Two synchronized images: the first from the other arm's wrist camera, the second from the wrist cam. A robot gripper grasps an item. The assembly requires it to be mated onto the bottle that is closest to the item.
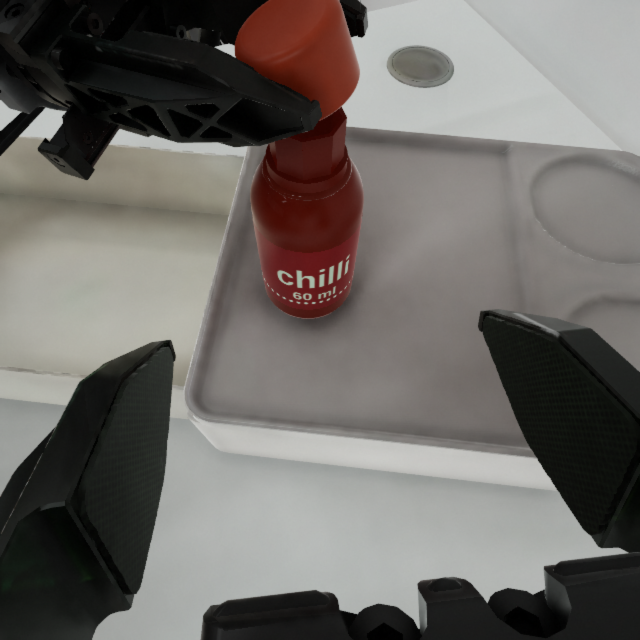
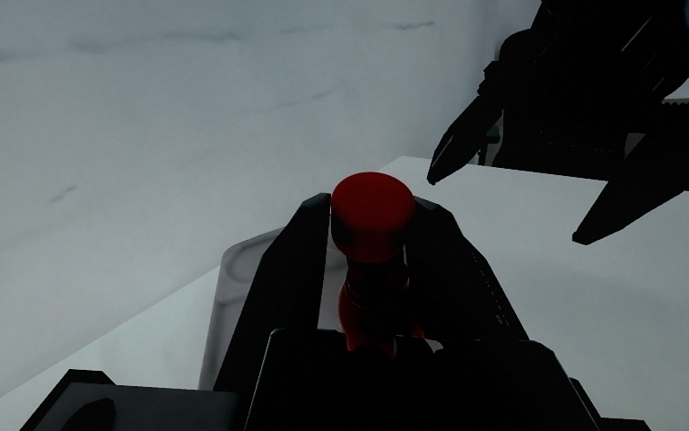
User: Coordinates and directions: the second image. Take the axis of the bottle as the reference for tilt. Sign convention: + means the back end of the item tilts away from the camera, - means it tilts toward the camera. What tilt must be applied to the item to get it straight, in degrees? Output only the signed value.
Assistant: +18
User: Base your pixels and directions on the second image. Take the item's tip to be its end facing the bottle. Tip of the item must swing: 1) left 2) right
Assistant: 2
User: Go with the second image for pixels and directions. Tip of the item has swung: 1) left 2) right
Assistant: 1
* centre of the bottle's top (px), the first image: [307, 114]
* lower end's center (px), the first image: [310, 88]
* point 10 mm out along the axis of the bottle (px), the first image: [306, 84]
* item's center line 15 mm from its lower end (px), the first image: [290, 40]
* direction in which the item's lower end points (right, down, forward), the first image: [0.34, 0.41, 0.85]
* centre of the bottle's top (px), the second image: [374, 246]
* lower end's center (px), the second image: [368, 231]
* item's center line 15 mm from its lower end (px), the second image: [372, 206]
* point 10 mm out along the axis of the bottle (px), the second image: [372, 226]
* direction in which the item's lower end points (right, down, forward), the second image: [-0.03, 0.65, 0.76]
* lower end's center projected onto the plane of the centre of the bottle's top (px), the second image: [370, 246]
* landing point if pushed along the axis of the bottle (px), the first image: [310, 111]
